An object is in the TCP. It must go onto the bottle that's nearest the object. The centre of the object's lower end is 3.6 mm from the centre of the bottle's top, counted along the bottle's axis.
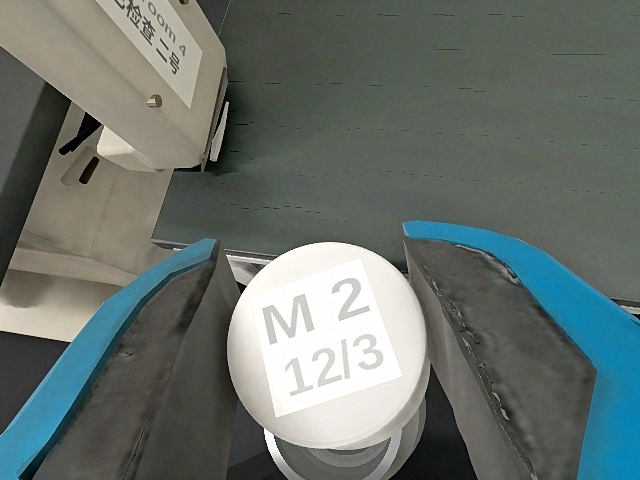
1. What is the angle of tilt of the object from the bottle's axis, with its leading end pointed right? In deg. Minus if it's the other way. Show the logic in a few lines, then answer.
Leading end at (344, 356)
20 mm back along its center line: (328, 340)
If it were straight, that would be at (331, 352)
The difference has a component of 3.5 px left
At about 4.79 px/mm, that's 3.5 / 4.79 = 0.7 mm
Its rear end leans asin(0.7 / 20) = 2° that way, so its leading end points right
Answer: 2
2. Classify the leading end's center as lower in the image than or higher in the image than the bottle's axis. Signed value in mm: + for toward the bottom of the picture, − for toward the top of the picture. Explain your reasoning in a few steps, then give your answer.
Leading end at (344, 356), bottle at (330, 417)
Gap along the axis ≈ 3.6 mm
Pushed straight on, it lands at (346, 357)
Its miss has a component of 60.6 px toward the top of the picture
Scale that way ≈ 4.19 px/mm
Offset = 60.6 / 4.19 = 14.5 mm
Answer: -14.5
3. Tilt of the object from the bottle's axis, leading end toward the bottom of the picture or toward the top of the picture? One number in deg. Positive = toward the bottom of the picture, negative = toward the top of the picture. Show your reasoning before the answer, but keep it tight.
Leading end at (344, 356)
20 mm back along its center line: (328, 340)
If it were straight, that would be at (331, 352)
The difference has a component of 11.9 px toward the top of the picture
At about 5.01 px/mm, that's 11.9 / 5.01 = 2.4 mm
Its rear end leans asin(2.4 / 20) = 7° that way, so its leading end points toward the bottom of the picture
Answer: 7
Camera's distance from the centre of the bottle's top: 11.2 cm
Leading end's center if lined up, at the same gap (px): (327, 419)
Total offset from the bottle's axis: 15.1 mm
